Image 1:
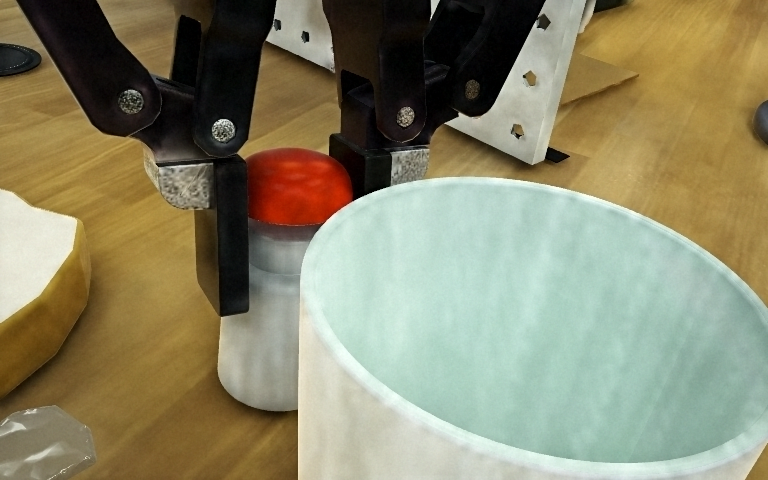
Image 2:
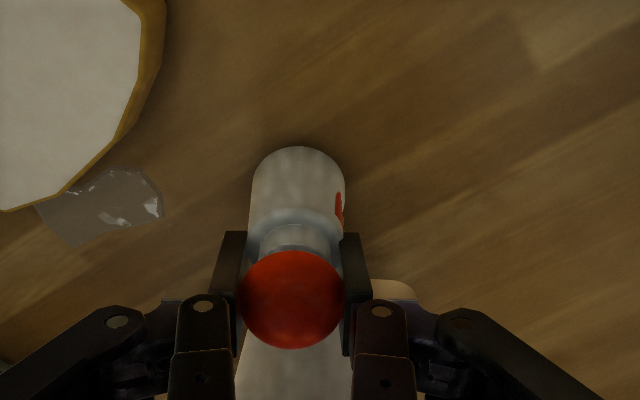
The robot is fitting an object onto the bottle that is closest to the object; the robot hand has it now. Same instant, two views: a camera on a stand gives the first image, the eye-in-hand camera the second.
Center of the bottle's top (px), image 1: x=287, y=218
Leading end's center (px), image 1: x=291, y=202
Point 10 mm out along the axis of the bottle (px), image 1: x=290, y=183
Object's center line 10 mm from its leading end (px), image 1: x=292, y=163
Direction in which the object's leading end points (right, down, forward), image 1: [-0.08, 0.91, 0.41]
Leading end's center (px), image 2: x=292, y=293
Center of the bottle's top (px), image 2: x=294, y=273
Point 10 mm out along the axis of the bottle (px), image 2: x=292, y=297
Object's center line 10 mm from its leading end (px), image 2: x=291, y=315
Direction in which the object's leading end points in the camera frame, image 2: [-0.04, -0.42, 0.91]
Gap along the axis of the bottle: 6.0 mm
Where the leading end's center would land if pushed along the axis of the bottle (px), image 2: x=293, y=280
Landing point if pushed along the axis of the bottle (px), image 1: x=290, y=223
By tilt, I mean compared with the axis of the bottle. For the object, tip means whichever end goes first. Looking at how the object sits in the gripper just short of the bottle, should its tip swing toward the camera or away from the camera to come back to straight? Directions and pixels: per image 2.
Its tip should swing 8° toward the camera.
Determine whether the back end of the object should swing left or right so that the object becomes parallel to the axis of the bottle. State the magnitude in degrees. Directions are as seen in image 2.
1° left
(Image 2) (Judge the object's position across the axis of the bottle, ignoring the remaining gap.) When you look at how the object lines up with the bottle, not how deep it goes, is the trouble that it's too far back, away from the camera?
Yes
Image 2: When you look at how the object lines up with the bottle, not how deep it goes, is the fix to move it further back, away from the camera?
No
